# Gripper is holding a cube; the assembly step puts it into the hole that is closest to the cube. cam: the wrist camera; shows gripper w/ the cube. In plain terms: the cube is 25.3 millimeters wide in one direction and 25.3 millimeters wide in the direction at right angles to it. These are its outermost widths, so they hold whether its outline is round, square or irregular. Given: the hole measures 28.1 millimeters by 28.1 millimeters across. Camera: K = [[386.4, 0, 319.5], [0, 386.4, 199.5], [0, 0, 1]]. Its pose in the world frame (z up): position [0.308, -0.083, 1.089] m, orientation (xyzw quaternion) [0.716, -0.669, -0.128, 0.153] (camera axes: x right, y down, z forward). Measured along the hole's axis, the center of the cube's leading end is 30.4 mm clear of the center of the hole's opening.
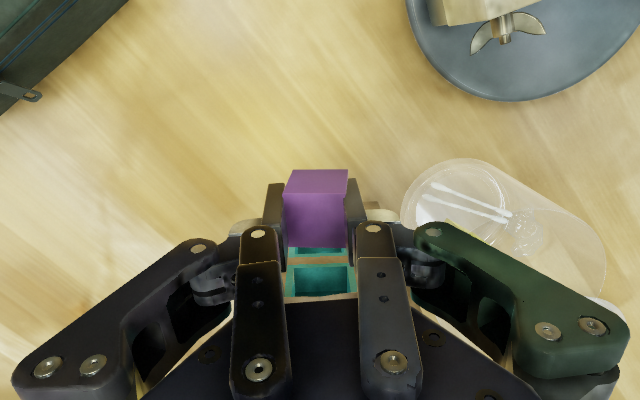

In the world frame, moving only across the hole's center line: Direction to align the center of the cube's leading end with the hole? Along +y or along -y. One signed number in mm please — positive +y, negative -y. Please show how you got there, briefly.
Move right ≈ -0.4 mm, along [0.10, -0.99, 0.00]
Move farther from the camera ≈ 4.5 mm, along [0.00, 0.00, -1.00]
y: -0.4 × -0.99 + 4.5 × 0.0 = 0.4 mm
=> 0.4

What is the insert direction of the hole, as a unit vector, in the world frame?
[-0.99, -0.10, 0.00]

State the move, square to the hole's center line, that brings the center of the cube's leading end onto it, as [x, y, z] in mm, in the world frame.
[0.0, 0.4, -4.5]

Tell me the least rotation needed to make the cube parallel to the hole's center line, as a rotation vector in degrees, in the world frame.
[0, 4, -1]

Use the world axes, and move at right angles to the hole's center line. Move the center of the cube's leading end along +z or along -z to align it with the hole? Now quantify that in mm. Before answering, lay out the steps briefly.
Move right ≈ -0.4 mm, along [0.10, -0.99, 0.00]
Move farther from the camera ≈ 4.5 mm, along [0.00, 0.00, -1.00]
z: -0.4 × 0.0 + 4.5 × -1.0 = -4.5 mm
=> 4.5 mm -z

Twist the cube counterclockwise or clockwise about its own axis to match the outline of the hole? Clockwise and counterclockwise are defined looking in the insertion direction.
Counterclockwise

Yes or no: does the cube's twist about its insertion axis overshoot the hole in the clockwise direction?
Yes

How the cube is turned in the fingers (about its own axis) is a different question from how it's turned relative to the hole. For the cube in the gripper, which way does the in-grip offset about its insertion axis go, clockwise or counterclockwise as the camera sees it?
clockwise

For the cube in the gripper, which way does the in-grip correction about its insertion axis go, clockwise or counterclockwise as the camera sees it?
counterclockwise

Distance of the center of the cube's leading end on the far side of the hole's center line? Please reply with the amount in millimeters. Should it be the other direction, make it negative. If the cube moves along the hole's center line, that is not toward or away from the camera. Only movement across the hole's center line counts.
-4.5
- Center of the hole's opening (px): [320, 282]
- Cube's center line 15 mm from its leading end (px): [318, 202]
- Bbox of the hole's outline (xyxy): [290, 266, 352, 302]
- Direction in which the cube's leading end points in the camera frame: [0.05, 0.89, 0.45]
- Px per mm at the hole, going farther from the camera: 1.2
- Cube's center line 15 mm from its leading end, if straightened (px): [318, 201]
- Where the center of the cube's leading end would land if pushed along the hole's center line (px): [321, 288]
